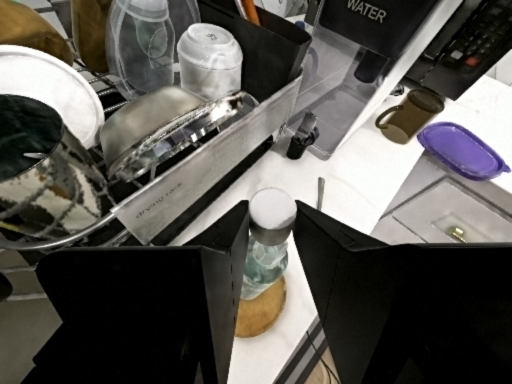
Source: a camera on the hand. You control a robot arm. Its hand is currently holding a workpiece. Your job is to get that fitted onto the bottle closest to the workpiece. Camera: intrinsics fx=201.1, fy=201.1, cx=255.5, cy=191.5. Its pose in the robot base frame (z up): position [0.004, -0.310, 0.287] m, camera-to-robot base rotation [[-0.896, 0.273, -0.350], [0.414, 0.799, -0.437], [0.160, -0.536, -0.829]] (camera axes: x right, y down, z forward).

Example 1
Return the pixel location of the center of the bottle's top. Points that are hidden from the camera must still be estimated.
(274, 243)
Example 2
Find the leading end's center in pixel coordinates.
(270, 225)
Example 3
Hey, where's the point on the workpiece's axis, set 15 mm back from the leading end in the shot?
(271, 212)
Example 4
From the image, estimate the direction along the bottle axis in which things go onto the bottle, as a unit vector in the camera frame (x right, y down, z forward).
[-0.16, 0.54, 0.83]
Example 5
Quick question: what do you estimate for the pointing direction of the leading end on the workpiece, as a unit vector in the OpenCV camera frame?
[0.00, 0.54, 0.84]
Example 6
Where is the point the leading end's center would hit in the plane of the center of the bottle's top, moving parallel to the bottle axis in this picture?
(264, 236)
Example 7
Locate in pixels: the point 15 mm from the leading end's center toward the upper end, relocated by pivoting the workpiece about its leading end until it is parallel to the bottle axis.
(276, 213)
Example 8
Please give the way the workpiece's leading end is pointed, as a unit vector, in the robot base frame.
[-0.15, 0.07, -0.99]
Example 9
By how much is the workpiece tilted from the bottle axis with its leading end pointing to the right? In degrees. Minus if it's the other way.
9
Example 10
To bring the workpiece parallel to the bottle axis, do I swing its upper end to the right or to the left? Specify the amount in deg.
9° right
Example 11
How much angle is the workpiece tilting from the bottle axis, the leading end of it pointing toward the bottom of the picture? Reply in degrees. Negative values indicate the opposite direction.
0
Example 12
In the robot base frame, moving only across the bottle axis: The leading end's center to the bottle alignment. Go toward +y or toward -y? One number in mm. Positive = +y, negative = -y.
6
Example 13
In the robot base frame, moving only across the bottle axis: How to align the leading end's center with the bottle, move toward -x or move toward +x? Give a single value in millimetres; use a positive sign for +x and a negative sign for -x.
-4
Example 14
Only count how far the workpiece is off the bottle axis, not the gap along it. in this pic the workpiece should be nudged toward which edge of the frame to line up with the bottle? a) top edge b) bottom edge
b
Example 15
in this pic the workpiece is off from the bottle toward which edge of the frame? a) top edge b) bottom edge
a
